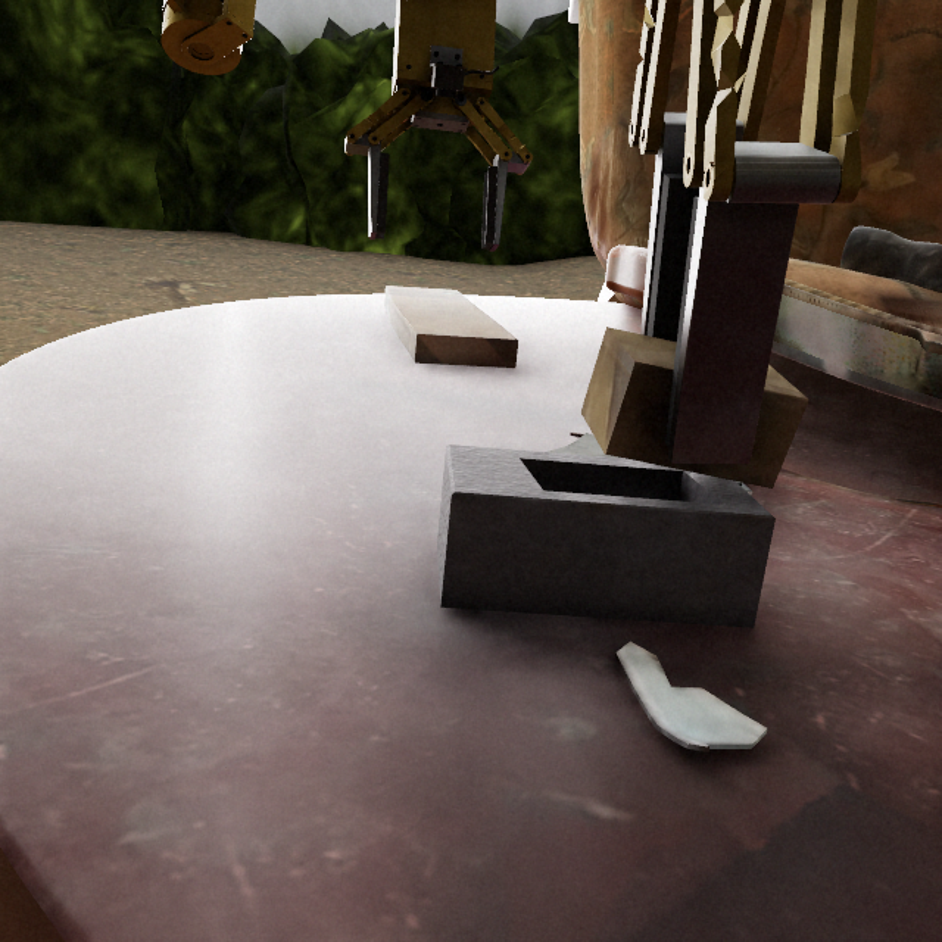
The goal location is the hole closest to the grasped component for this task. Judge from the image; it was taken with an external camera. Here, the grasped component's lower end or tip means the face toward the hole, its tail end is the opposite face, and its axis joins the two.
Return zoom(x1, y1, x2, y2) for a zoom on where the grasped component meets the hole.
zoom(470, 140, 930, 600)
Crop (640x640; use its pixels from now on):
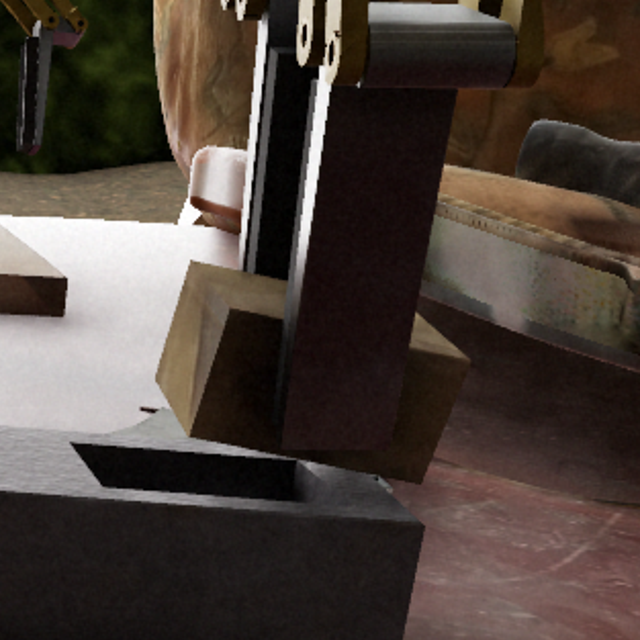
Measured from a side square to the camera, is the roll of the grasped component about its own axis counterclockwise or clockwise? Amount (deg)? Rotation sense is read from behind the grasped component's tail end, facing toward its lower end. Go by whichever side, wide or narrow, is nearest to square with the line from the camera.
counterclockwise, 19°
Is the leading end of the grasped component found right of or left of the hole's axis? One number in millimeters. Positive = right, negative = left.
14.4
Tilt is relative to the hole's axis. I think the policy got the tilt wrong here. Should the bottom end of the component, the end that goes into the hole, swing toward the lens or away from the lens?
toward
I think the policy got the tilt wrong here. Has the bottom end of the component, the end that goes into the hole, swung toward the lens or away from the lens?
away
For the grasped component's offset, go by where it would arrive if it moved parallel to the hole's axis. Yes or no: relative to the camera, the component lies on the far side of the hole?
Yes
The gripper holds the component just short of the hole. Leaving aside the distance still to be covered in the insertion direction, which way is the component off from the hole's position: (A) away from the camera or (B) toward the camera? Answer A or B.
A
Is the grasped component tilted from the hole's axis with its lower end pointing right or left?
left
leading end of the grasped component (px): (282, 430)
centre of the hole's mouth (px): (205, 472)
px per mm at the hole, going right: 4.8
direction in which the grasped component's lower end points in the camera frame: [-0.23, 0.88, 0.42]
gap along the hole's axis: 8.7 mm
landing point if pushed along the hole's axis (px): (276, 468)
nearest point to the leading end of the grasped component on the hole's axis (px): (211, 433)
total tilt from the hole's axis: 12°
